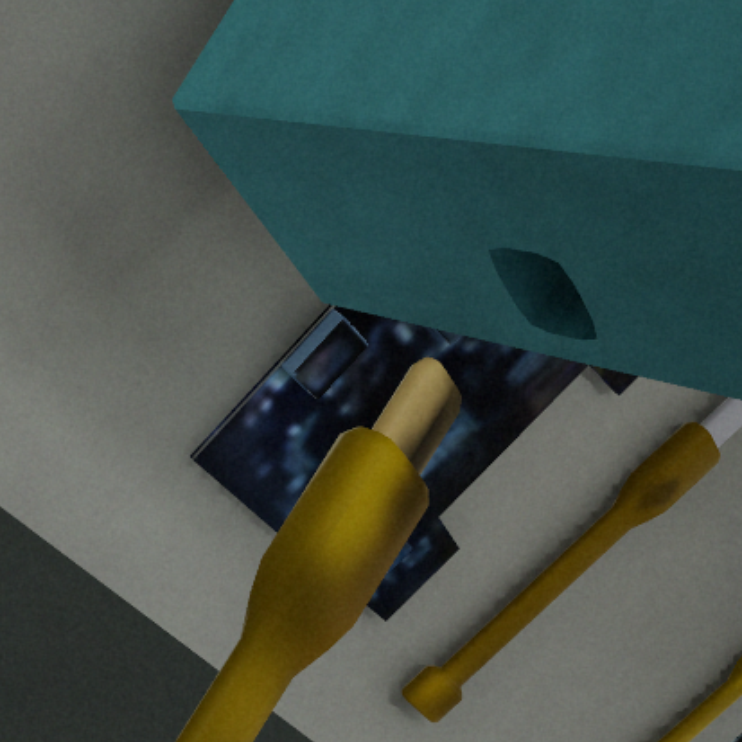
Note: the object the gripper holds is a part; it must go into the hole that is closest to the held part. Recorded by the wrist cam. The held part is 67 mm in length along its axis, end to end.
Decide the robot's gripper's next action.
Move the part 3.2 mm right and 7.7 mm to the far side. Then slide it straight in.
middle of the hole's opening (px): (543, 295)
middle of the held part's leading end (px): (443, 377)
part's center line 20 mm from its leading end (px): (296, 610)
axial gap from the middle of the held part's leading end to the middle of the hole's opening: 12.3 mm
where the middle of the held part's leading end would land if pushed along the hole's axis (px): (530, 234)
